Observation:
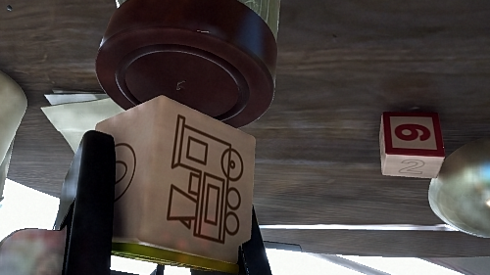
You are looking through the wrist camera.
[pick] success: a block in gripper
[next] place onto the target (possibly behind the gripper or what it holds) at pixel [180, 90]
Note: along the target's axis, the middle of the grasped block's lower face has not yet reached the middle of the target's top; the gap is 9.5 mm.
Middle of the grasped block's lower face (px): (172, 129)
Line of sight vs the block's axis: 70°
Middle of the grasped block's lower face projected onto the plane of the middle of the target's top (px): (180, 96)
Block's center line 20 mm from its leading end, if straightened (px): (154, 208)
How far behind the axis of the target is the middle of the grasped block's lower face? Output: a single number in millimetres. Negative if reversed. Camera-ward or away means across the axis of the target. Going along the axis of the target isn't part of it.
2.7
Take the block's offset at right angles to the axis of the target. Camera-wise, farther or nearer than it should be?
Farther
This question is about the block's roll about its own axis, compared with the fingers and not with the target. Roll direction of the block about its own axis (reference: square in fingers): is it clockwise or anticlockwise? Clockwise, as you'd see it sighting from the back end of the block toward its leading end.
Clockwise
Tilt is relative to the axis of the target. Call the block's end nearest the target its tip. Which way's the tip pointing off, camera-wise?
Toward the camera.
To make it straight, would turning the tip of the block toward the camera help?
No
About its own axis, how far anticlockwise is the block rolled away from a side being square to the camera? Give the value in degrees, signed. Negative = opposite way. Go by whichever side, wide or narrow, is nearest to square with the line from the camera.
-34
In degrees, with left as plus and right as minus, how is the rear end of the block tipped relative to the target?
-4°
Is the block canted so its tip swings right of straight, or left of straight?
Left
